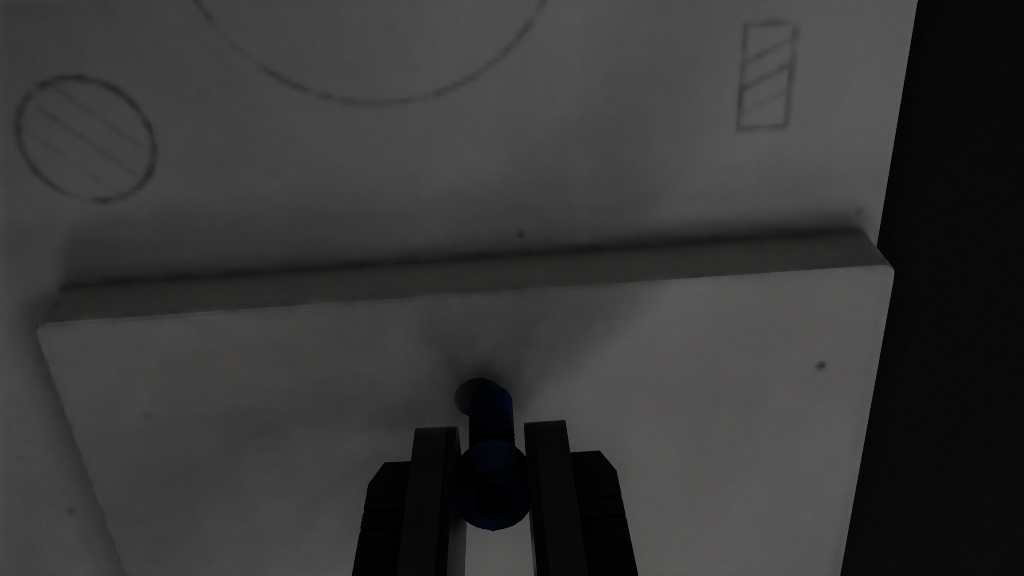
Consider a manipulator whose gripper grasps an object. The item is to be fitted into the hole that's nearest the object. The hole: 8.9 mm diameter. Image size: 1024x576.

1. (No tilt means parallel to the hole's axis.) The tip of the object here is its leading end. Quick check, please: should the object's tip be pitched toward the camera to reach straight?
Yes
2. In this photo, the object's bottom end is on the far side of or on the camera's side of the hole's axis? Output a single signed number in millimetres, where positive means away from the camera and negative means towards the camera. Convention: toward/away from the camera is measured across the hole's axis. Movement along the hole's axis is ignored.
0
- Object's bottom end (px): (490, 401)
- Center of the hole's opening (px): (479, 398)
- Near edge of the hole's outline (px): (478, 378)
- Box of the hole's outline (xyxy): [454, 378, 503, 417]
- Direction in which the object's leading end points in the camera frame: [-0.04, -0.47, 0.88]
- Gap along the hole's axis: 2 mm
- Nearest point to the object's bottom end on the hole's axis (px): (479, 403)
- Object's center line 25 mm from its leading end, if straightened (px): (496, 495)
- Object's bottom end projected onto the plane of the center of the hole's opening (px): (490, 396)
